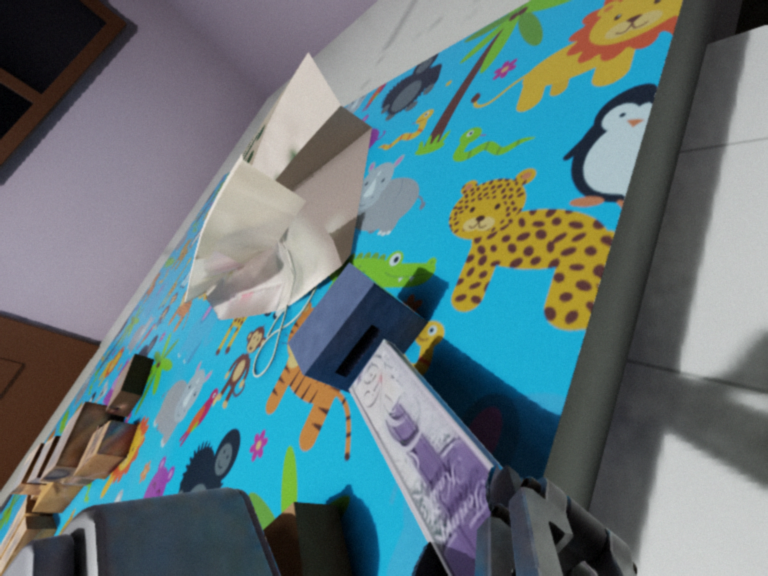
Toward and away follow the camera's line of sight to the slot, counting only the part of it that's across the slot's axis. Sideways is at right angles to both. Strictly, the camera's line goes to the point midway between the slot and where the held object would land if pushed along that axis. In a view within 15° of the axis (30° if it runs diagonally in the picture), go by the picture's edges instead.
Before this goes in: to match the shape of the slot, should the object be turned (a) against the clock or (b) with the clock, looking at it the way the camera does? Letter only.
b

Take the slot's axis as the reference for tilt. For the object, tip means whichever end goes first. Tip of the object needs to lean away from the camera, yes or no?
No

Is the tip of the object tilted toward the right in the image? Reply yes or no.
yes

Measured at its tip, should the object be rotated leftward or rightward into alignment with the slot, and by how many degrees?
Leftward, 2.3°

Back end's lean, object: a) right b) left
b
